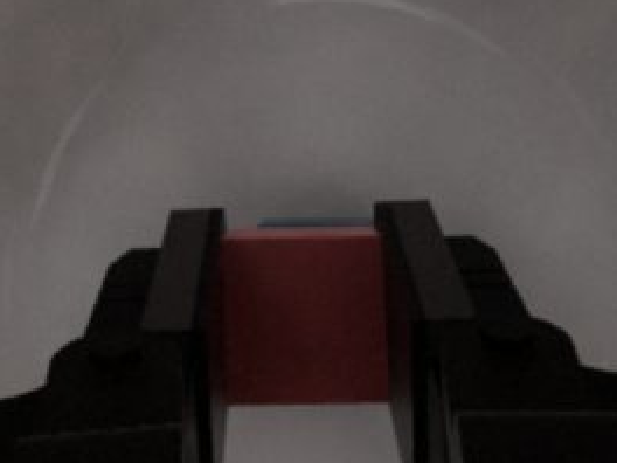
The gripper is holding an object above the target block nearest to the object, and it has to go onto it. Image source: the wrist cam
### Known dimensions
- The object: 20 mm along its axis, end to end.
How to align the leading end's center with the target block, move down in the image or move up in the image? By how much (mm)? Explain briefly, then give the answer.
Leading end at (302, 299), target block at (329, 299)
Gap along the axis ≈ 1.8 mm
Pushed straight on, it lands at (302, 298)
Its miss has a component of 0.6 px up in the image
Scale that way ≈ 7.35 px/mm
Offset = 0.6 / 7.35 = 0.1 mm
Answer: 0.1 mm down
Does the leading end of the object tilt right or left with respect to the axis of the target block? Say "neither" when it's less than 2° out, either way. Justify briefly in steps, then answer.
Leading end at (302, 299)
20 mm back along its center line: (303, 320)
If it were straight, that would be at (301, 319)
The difference has a component of 2.1 px right
At about 8.28 px/mm, that's 2.1 / 8.28 = 0.3 mm
Its back end leans asin(0.3 / 20) = 1° that way, so its leading end points left
Answer: neither
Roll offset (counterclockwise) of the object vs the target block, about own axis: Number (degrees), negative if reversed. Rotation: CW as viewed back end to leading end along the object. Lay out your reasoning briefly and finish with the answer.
Across its leading end, its midline runs from (228, 301) to (376, 298)
Matched to the target block, that would run from (228, 300) to (376, 299)
So it's rolled about 1° counterclockwise
Answer: +1
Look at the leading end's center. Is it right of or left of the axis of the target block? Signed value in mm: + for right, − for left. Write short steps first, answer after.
Leading end at (302, 299), target block at (329, 299)
Gap along the axis ≈ 1.8 mm
Pushed straight on, it lands at (302, 298)
Its miss has a component of 26.5 px left
Scale that way ≈ 7.21 px/mm
Offset = 26.5 / 7.21 = 3.7 mm
Answer: -3.7
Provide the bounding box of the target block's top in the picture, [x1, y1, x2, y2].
[255, 224, 404, 374]
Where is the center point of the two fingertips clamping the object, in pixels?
(303, 298)
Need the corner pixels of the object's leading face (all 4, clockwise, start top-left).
(228, 228), (374, 225), (378, 372), (229, 375)
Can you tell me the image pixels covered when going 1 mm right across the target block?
7.2
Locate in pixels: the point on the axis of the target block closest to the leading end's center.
(329, 300)
